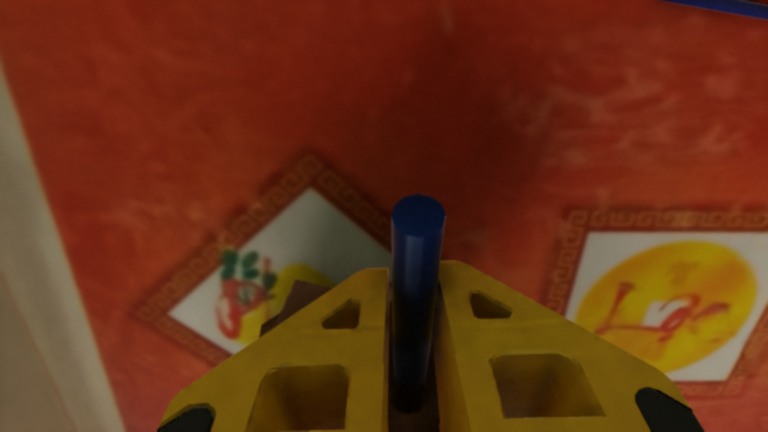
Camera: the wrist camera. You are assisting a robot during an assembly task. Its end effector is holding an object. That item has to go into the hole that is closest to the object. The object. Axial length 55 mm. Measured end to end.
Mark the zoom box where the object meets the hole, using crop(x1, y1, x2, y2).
crop(310, 232, 510, 432)
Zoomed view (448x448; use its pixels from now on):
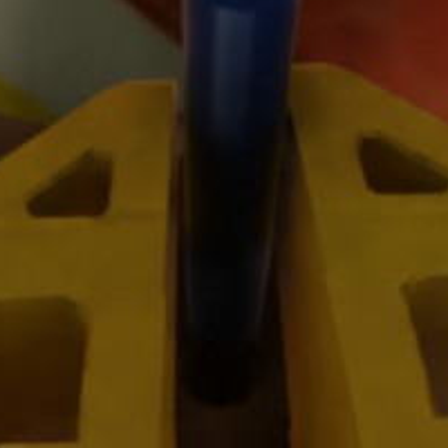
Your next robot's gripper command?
Tilt the object's rear end 3 deg to the right and 7 deg further from the camera, pivoting on its leading end. Move the object 3.6 mm nearer to the camera. Then guide it straight in.
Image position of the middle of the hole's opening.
(220, 366)
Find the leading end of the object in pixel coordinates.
(224, 318)
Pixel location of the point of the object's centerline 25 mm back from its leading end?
(231, 194)
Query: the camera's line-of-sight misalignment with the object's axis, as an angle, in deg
21
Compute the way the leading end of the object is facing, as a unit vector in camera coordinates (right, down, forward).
[0.02, 0.59, 0.80]
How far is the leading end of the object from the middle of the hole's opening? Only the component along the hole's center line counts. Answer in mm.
2.2 mm
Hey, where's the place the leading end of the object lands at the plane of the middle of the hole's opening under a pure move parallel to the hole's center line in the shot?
(222, 329)
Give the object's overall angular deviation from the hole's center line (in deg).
7
